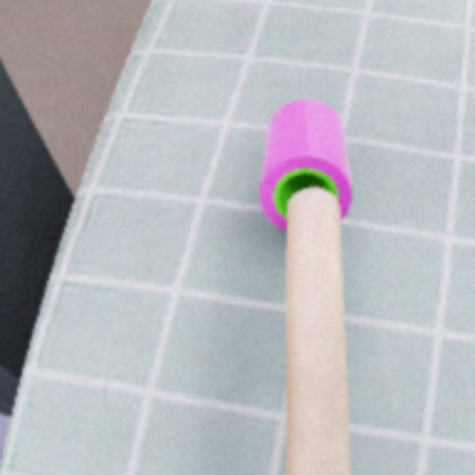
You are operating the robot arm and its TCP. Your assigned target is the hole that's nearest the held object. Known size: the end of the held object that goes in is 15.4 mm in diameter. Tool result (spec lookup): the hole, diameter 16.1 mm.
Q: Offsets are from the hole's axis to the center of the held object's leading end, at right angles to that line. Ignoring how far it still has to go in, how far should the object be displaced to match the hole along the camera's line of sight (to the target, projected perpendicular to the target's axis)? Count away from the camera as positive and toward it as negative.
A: +1.7 mm
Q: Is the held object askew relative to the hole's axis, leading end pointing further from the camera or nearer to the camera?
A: Nearer
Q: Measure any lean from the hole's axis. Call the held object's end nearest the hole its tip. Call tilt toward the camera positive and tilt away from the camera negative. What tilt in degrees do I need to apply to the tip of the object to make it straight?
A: -20°
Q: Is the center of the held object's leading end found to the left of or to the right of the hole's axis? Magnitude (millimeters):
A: Right, 2.2 mm
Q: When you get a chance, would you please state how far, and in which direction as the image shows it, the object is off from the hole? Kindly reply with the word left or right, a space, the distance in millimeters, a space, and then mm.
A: right 2.2 mm
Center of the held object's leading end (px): (313,198)
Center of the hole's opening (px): (305,197)
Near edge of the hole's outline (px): (305,173)
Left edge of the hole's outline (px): (278,197)
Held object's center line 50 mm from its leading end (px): (316,349)
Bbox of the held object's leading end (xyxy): [290, 183, 335, 213]
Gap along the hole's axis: 4.1 mm
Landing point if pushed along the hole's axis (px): (313,192)
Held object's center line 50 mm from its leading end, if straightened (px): (315,303)
